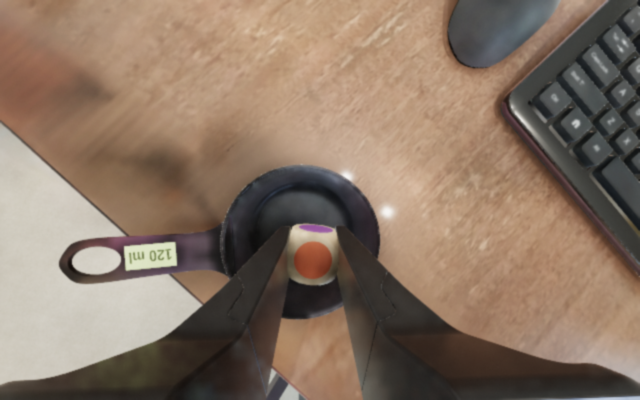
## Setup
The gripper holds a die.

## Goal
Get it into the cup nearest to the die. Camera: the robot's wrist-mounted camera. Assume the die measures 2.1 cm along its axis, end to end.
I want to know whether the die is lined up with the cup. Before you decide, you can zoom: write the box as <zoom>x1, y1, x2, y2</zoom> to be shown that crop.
<zoom>170, 100, 450, 380</zoom>
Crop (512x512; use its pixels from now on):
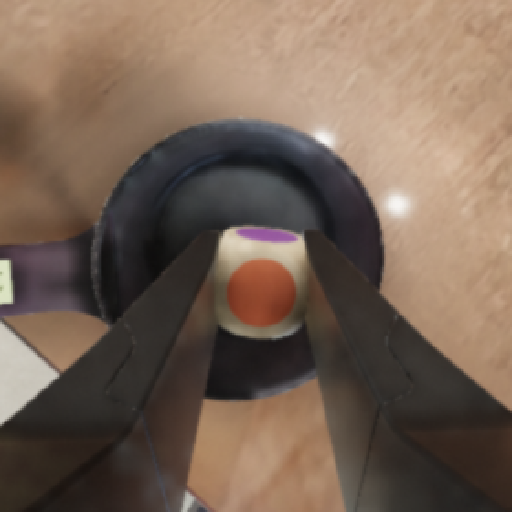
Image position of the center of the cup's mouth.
x=243, y=259
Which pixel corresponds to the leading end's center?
x=261, y=265
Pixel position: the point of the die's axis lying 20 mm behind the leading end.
x=261, y=291
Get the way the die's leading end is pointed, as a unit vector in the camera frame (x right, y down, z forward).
[-0.03, -0.07, 1.00]
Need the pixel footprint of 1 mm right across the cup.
3.5
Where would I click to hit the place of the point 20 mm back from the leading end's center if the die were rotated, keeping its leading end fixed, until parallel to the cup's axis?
x=267, y=283
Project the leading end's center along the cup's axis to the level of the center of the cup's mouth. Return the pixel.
x=260, y=259
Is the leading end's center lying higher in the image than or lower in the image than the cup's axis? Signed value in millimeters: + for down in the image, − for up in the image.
0
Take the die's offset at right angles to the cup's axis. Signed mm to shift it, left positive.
5 mm
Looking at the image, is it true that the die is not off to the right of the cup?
No
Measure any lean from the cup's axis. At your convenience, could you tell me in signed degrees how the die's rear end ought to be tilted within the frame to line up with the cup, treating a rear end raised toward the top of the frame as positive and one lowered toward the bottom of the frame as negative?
+4°
